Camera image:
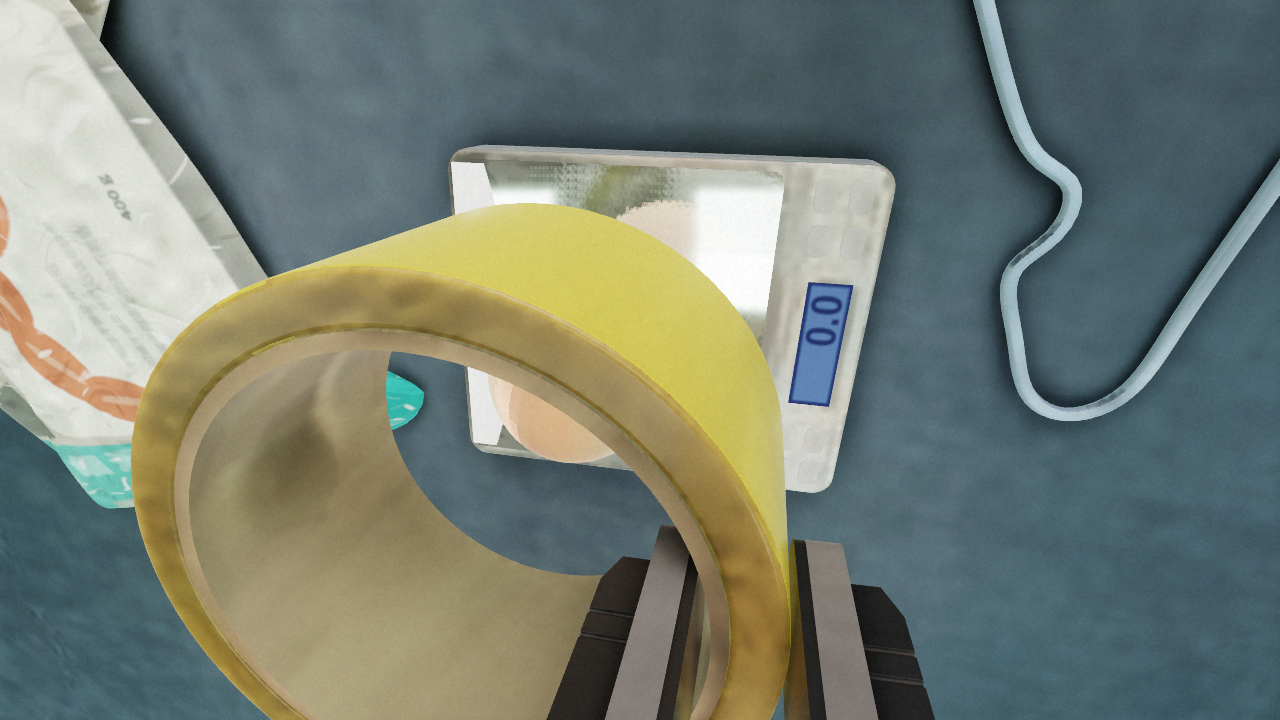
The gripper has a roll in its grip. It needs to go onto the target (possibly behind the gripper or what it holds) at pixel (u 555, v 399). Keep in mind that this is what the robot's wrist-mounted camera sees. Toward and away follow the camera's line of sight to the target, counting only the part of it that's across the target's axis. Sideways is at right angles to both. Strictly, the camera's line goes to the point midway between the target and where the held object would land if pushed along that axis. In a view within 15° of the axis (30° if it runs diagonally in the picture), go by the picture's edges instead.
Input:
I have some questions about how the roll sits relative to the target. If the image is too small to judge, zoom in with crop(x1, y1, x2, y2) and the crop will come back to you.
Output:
crop(160, 20, 800, 660)
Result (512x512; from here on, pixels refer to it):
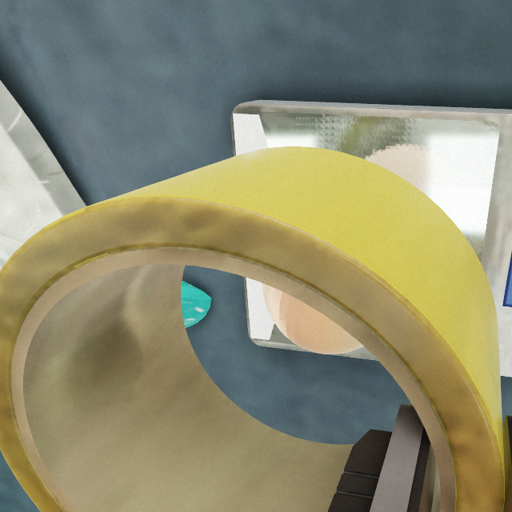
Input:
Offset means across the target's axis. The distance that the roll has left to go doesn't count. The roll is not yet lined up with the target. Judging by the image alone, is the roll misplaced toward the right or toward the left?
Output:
Toward the right
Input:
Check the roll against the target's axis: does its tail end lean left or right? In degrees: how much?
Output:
1° left
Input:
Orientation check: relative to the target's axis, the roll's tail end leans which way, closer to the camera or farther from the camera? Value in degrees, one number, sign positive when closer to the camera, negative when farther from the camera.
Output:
1
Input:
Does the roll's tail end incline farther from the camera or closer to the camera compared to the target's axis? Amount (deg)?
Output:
1° closer
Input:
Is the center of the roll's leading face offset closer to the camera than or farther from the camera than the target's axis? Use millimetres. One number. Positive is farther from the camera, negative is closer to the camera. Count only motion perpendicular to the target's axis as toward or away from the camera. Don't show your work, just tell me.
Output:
2.7
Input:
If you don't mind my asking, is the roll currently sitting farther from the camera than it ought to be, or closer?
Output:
farther
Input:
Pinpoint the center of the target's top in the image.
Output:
[316, 303]
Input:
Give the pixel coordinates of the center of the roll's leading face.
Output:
[312, 330]
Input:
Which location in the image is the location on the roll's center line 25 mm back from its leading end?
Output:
[278, 382]
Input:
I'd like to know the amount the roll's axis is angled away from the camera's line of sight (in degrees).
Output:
35
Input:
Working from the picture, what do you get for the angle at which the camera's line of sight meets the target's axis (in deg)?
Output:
33
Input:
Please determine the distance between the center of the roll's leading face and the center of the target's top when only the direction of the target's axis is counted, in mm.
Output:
8.5
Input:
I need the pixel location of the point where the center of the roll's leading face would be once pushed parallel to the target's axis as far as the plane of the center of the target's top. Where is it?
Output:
[321, 315]
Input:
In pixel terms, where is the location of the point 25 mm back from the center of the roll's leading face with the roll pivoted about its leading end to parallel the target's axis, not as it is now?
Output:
[279, 384]
